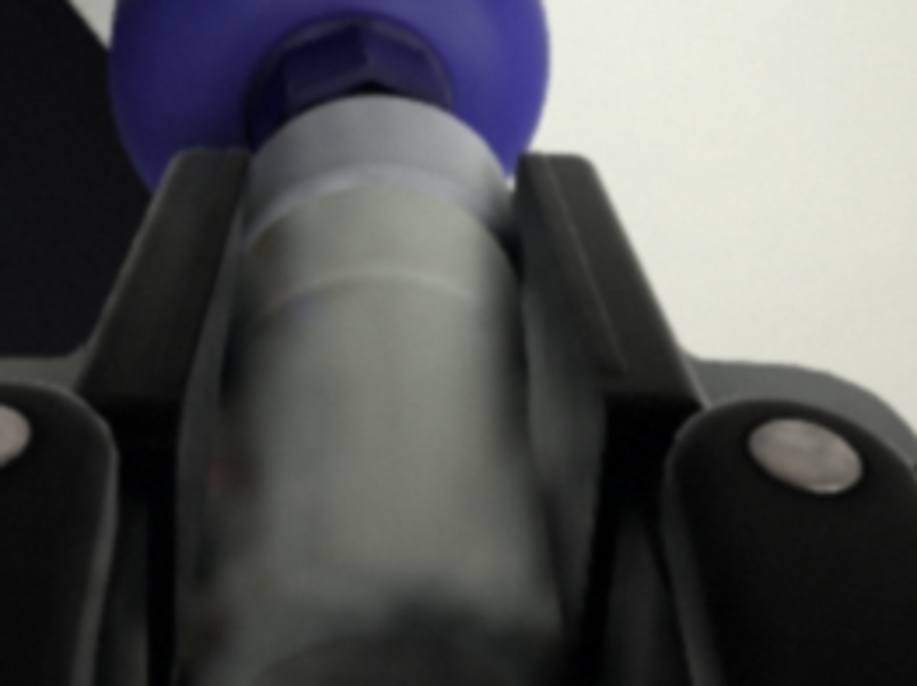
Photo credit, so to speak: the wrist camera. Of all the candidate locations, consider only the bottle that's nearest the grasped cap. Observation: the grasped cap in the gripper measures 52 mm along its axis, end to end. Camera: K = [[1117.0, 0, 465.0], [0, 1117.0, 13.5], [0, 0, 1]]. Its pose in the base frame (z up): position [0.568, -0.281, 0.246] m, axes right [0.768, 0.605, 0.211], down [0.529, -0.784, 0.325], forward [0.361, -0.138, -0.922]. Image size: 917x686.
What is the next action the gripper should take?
Tilt the grasped cap's rear end 7° to the right and 3° away from the viewer, pivoting on its leading end. Shift the grasped cap 3.7 mm toward the viewer. Then slide it straight on.

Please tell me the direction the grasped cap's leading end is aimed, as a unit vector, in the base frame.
[0.12, 0.07, -0.99]

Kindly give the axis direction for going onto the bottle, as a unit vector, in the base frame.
[0.00, 0.00, -1.00]

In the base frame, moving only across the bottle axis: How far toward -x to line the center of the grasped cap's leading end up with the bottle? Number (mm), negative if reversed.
+2.6

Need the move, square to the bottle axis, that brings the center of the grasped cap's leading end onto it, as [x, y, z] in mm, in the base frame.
[-2.6, 2.7, 0.0]

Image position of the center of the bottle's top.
(364, 163)

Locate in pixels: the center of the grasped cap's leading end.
(375, 222)

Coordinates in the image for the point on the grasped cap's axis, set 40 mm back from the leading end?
(375, 568)

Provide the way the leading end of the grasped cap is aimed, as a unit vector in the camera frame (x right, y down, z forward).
[-0.08, -0.31, 0.95]

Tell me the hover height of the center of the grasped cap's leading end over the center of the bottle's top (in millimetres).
4.5 mm

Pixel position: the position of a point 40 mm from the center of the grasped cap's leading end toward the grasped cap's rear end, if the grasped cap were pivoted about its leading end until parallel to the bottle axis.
(470, 570)

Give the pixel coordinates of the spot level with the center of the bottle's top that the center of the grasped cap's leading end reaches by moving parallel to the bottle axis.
(368, 198)

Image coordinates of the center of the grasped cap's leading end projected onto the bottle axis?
(370, 185)
